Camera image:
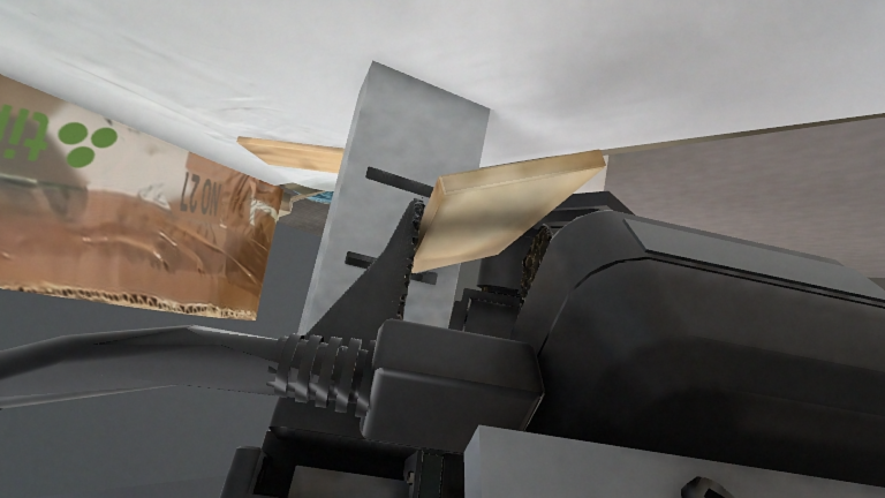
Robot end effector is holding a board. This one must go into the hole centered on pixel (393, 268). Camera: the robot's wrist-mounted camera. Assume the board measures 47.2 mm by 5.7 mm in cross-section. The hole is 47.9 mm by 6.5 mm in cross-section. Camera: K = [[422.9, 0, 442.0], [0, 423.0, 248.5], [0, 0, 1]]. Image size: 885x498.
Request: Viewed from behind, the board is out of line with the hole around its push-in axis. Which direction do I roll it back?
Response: Clockwise
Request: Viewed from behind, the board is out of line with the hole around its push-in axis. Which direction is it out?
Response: Counterclockwise
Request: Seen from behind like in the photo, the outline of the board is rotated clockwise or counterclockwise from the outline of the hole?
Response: counterclockwise
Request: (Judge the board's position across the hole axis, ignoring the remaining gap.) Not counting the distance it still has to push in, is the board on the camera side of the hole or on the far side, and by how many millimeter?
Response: On the far side, 25 mm.
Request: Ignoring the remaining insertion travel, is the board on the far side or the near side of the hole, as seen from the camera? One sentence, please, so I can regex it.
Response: It is on the far side.
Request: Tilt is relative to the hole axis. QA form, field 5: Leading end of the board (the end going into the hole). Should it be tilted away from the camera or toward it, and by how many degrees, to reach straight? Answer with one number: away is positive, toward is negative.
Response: -9°
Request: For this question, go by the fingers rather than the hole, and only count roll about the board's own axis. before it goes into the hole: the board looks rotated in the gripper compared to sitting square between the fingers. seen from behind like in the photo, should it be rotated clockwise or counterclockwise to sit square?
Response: clockwise
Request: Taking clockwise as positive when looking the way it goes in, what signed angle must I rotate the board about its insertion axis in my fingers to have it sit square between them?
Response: 24°
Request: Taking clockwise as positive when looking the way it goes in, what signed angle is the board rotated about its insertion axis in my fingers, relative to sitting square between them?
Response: -24°
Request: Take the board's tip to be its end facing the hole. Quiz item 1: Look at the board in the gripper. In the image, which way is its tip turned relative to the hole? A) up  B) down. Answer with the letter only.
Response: B
